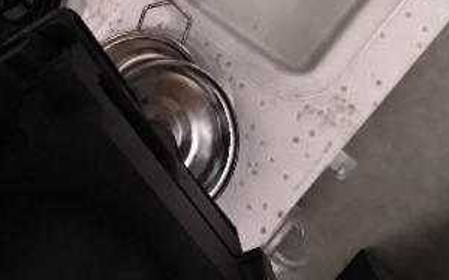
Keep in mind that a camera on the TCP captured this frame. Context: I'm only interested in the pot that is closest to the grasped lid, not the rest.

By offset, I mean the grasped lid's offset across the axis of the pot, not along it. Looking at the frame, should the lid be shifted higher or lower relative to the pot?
Higher
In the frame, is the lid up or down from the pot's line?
It's down from the line in the frame.
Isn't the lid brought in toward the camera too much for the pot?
Yes
